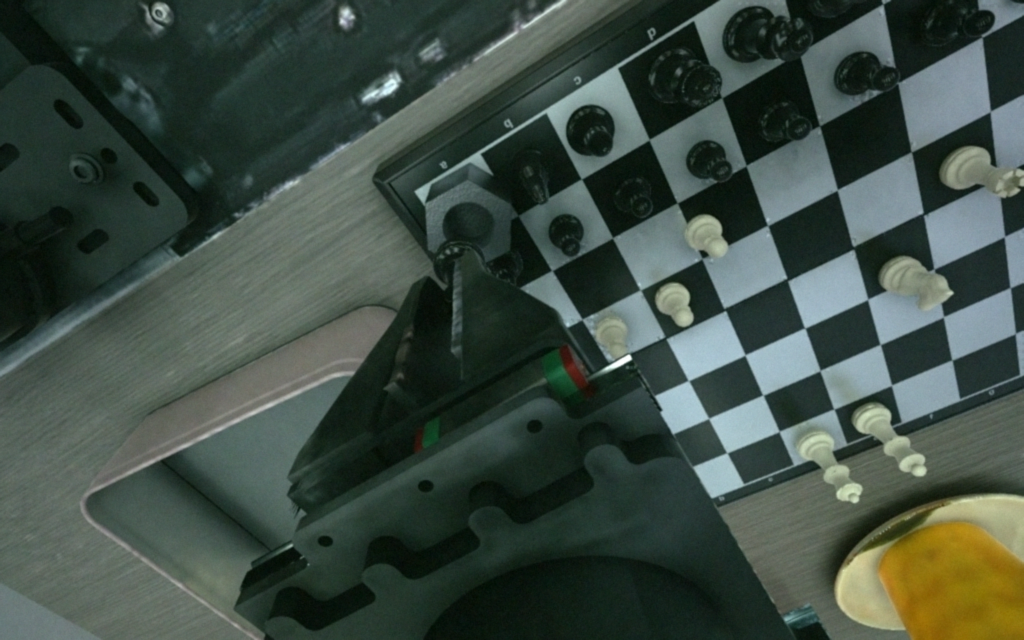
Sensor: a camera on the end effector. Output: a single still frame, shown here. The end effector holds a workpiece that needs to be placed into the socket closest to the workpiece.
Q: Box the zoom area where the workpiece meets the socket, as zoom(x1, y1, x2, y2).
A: zoom(410, 140, 550, 280)
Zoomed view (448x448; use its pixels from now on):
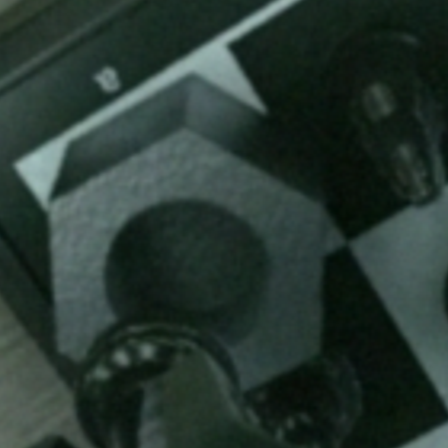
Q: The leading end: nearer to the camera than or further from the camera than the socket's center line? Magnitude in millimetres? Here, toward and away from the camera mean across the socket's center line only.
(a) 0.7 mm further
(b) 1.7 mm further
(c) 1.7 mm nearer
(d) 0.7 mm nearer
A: c
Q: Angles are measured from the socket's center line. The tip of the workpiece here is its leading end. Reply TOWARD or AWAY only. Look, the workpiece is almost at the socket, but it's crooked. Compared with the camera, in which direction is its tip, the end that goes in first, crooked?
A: TOWARD
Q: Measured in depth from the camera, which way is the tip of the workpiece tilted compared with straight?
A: Toward the camera
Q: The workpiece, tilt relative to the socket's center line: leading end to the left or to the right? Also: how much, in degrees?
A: 4.0 deg left
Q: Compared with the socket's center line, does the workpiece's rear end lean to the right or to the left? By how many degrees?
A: 4.0 deg right
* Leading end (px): [158, 379]
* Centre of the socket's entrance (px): [188, 280]
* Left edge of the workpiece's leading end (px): [76, 371]
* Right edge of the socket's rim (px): [272, 291]
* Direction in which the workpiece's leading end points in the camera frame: [-0.08, -0.63, 0.77]
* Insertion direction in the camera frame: [-0.03, -0.51, 0.86]
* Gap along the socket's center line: 34.4 mm
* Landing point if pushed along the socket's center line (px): [173, 265]
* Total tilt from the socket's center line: 9.2 deg
